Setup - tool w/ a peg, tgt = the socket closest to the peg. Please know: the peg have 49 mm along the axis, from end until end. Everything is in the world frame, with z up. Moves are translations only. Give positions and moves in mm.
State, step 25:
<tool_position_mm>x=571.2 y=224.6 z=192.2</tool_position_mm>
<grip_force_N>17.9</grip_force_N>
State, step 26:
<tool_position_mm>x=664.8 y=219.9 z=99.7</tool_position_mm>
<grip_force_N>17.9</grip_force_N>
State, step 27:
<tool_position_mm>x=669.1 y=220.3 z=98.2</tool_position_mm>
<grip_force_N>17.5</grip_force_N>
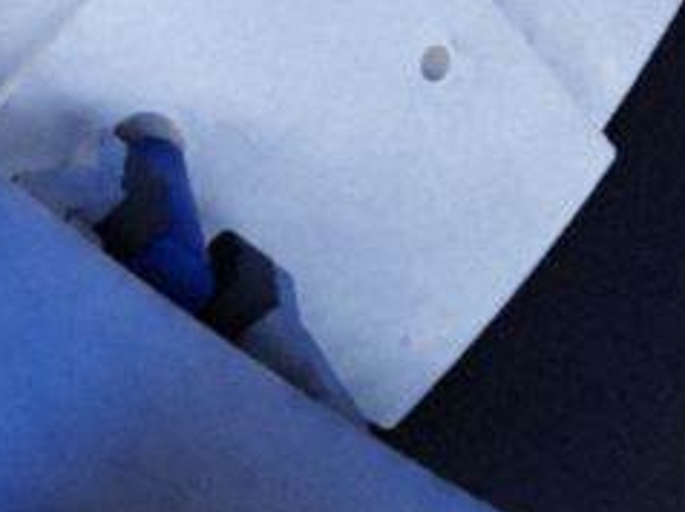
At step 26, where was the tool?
x=664.8 y=219.9 z=99.7

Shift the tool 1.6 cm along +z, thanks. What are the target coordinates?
x=669.1 y=220.3 z=114.2
